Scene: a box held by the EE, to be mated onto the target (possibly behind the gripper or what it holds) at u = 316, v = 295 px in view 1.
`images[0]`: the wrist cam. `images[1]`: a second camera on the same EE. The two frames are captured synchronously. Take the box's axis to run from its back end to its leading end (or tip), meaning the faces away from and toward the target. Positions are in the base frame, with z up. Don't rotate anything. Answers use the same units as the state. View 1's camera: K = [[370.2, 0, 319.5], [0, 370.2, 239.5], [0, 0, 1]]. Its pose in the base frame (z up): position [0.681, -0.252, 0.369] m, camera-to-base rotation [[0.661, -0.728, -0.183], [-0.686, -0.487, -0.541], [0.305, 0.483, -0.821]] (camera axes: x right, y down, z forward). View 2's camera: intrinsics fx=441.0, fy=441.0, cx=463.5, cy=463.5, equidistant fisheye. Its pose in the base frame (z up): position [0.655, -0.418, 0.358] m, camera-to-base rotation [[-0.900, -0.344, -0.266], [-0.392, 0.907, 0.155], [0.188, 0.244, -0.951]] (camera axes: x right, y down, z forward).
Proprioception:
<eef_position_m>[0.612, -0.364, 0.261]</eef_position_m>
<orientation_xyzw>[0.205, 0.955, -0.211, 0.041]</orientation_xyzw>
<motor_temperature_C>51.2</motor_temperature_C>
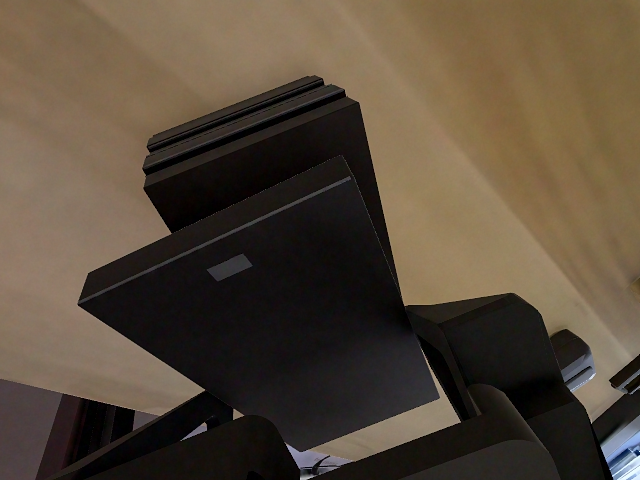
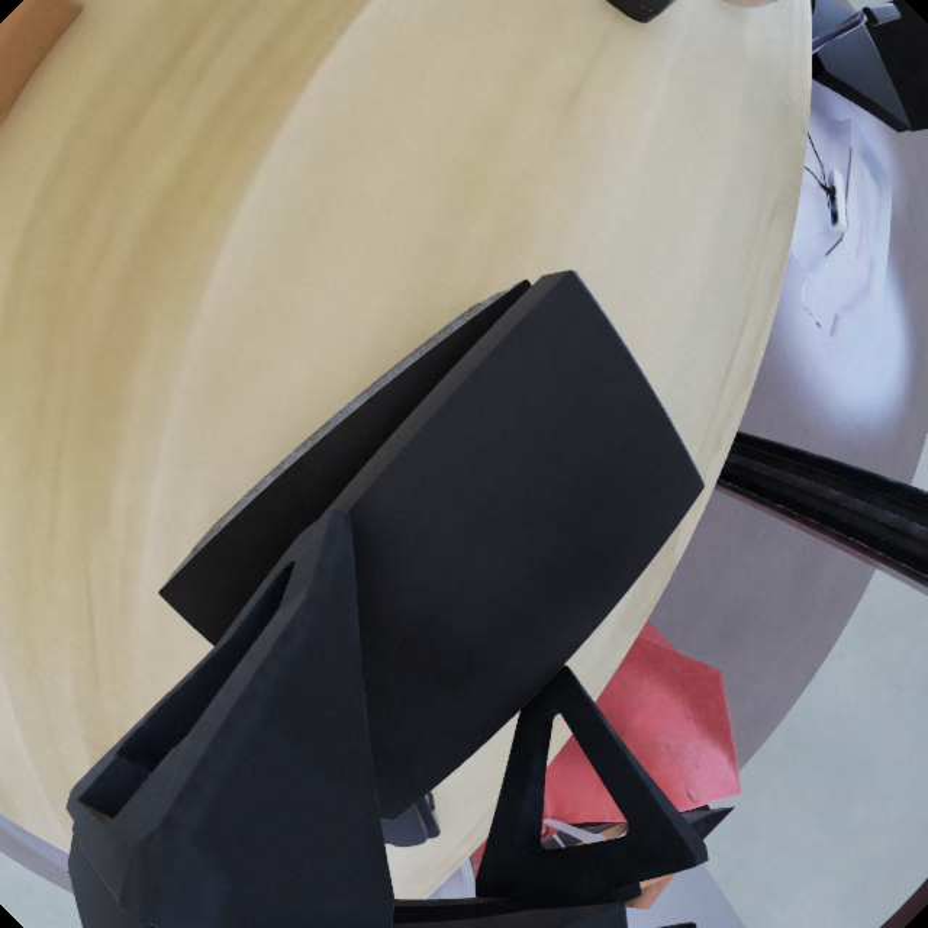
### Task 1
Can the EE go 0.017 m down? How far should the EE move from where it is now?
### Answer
[0.000, 0.000, -0.017]

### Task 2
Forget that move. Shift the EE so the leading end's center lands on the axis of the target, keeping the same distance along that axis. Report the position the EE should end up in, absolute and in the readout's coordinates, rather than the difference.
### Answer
[0.623, -0.366, 0.261]
